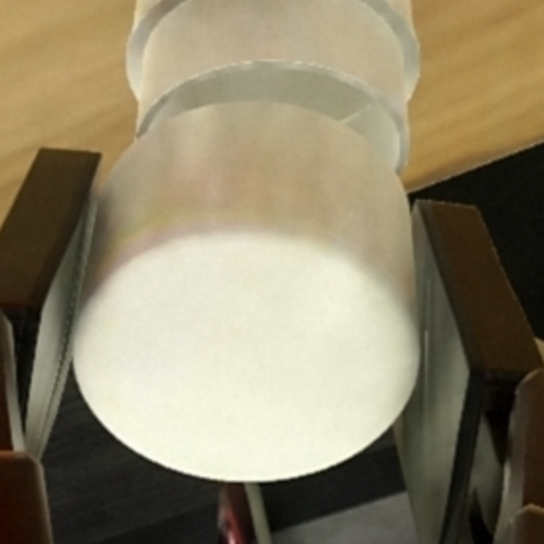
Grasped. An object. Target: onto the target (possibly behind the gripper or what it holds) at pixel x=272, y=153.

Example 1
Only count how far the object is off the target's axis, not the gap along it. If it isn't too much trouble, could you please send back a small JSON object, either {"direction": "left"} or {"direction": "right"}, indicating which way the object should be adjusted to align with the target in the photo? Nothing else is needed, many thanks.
{"direction": "right"}
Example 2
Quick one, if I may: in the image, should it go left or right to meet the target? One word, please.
right
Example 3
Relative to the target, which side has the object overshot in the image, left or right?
Left
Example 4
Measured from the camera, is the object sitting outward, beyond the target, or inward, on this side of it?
Outward
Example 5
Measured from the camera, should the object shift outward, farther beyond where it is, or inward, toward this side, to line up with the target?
Inward
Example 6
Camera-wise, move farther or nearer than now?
Nearer
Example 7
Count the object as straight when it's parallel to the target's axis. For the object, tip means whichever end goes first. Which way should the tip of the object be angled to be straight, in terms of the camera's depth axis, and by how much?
Toward the camera, 15°
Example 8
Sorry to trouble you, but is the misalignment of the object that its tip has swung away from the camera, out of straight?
Yes
